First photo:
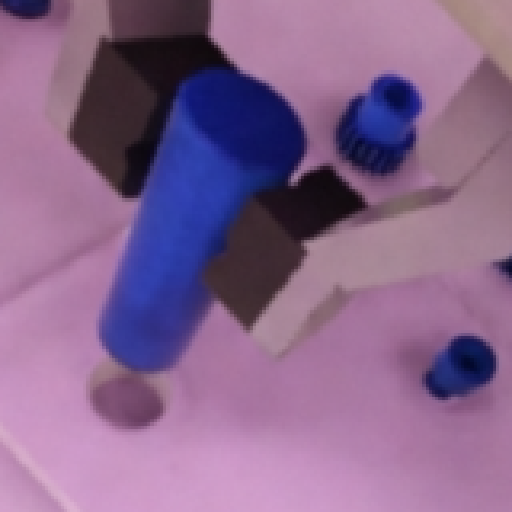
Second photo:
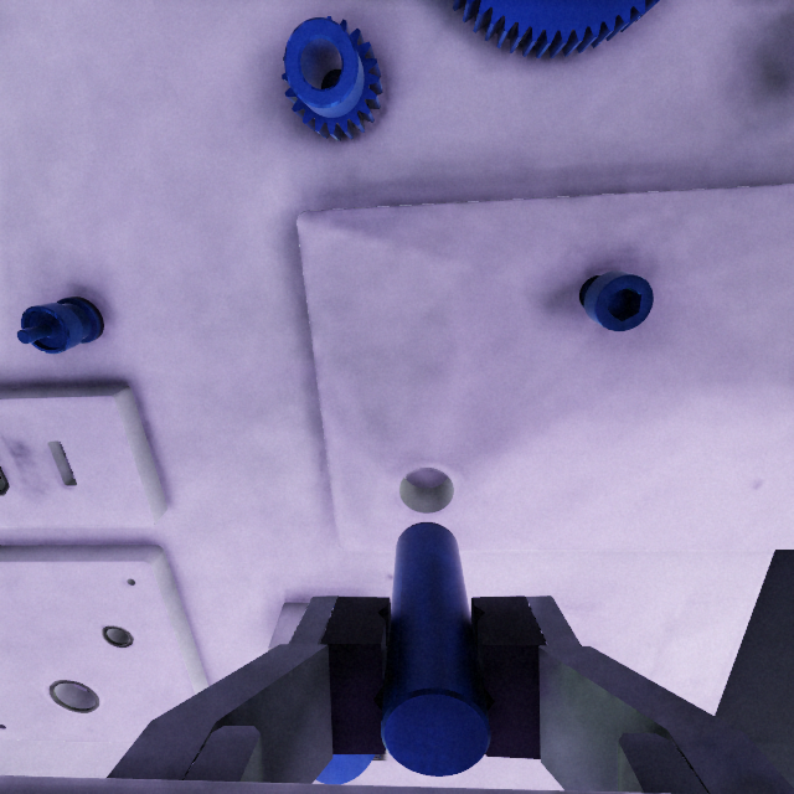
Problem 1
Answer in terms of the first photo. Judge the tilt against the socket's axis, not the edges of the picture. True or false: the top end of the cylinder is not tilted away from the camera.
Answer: False

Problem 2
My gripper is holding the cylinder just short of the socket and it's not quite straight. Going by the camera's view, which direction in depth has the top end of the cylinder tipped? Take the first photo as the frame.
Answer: Away from the camera

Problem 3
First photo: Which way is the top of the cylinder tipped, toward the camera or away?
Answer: away

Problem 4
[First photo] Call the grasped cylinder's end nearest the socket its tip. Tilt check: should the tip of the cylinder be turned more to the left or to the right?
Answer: right

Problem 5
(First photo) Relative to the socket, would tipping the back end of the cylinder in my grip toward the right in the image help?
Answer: No

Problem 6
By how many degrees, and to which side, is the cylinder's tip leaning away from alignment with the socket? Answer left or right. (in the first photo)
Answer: 7 degrees, left
